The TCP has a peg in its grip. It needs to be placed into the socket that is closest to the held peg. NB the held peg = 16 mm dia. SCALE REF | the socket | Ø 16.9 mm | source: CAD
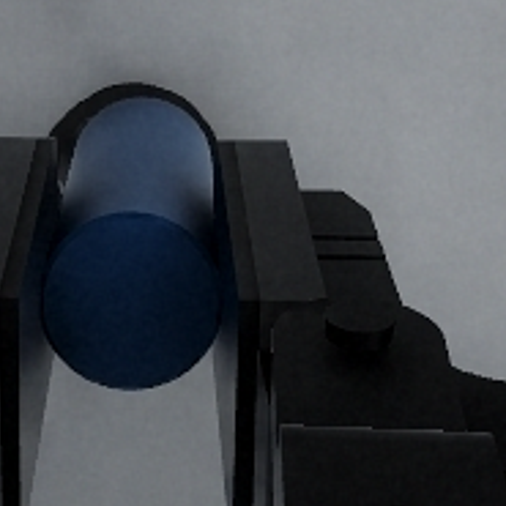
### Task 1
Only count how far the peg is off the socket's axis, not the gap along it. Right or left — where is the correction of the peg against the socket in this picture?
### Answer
Left

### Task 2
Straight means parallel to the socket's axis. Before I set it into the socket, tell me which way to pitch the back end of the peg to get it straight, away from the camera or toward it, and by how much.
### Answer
Away from the camera by 11°

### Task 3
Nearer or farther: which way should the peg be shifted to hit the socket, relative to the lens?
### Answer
Farther

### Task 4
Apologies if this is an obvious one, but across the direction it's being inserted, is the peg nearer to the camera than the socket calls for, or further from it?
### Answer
nearer

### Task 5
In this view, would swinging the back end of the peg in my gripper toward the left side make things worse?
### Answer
Yes
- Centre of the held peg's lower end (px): (142, 163)
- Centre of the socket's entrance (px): (129, 170)
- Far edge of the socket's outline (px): (154, 231)
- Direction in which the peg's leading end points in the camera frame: [0.00, -0.15, 0.99]
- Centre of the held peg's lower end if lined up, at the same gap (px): (136, 187)
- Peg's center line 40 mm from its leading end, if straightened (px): (208, 326)
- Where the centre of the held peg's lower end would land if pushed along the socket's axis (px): (135, 147)
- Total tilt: 13 degrees
